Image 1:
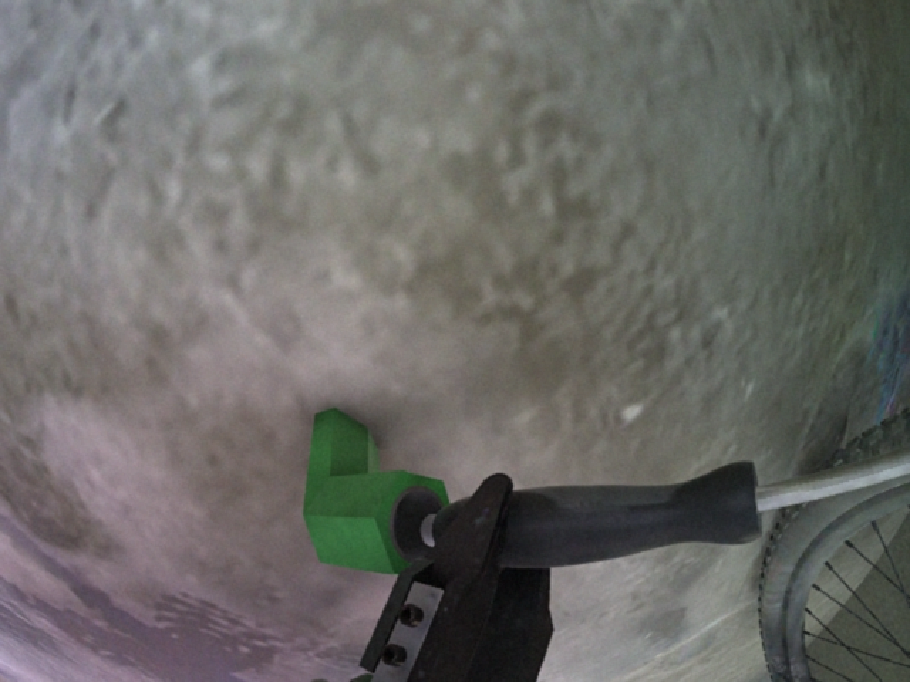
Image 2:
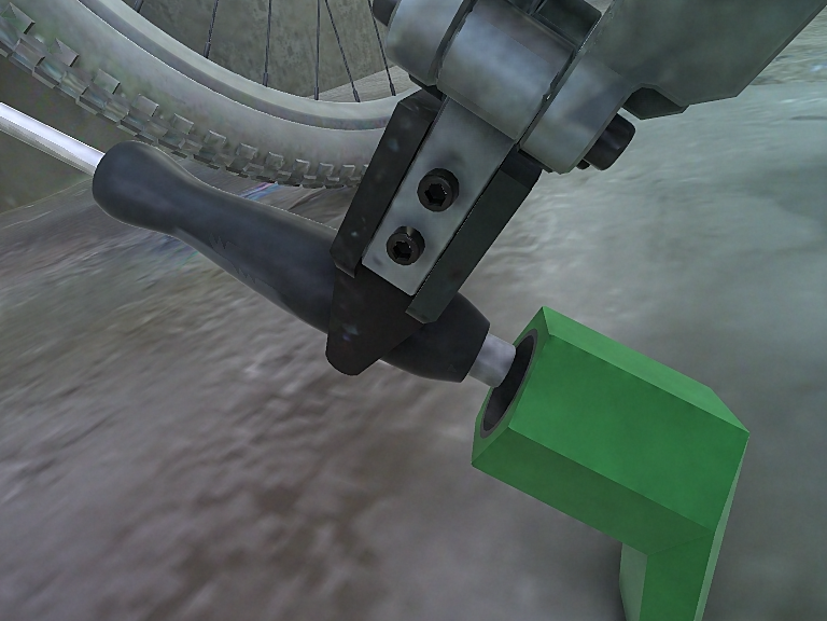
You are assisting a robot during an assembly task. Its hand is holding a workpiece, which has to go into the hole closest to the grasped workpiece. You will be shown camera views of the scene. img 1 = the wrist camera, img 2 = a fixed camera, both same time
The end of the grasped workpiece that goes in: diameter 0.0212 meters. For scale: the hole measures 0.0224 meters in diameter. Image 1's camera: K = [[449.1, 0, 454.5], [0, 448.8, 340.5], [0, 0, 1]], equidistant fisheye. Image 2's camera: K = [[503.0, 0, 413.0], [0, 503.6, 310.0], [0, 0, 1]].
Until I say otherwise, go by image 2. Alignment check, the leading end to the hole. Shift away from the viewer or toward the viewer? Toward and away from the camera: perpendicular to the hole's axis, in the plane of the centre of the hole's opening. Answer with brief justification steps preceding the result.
Image 2: leading end at [505, 367], hole at [507, 382]
Image 1: leading end at [431, 530], hole at [420, 525]
Let g be the gap along the axis, d the offset away from image 2's camera, and s the offset downward in image 2
s ≈ -2.6 mm
In image 2 it looks 1.8 mm out along the axis: 0.98 g + 0.2 d = 1.8
In image 1 it looks 3.4 mm out along the axis: 0.7 g + 0.69 d - 0.19 s = 3.4
Solving: g = 1.2 mm, d = 3.0 mm
Answer: Toward

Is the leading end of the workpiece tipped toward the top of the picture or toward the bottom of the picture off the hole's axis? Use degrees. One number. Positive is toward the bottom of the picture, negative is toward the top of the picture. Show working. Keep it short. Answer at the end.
Leading end at [505, 367]
50 mm back along its center line: [303, 266]
If it were straight, that would be at [303, 266]
The difference has a component of 0.6 px toward the bottom of the picture
At about 4.51 px/mm, that's 0.6 / 4.51 = 0.1 mm
Its back end leans asin(0.1 / 50) = 0° that way
Answer: 0

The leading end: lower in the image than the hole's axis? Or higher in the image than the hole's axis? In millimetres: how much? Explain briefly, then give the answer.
Leading end at [505, 367], hole at [507, 382]
Gap along the axis ≈ 1.2 mm
Pushed straight in, it lands at [510, 370]
Its miss has a component of 12.2 px toward the top of the picture
Scale that way ≈ 4.62 px/mm
Offset = 12.2 / 4.62 = 2.6 mm
Answer: 2.6 mm higher

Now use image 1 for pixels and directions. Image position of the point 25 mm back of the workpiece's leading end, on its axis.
[494, 529]

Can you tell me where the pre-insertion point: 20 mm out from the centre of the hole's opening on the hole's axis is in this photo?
[469, 524]

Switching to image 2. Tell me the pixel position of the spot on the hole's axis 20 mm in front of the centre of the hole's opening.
[423, 340]

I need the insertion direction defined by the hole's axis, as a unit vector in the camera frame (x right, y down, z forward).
[0.89, 0.45, -0.02]

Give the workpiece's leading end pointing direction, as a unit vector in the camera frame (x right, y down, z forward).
[0.90, 0.44, -0.03]

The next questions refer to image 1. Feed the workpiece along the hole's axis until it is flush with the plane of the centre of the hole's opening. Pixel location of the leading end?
[428, 530]
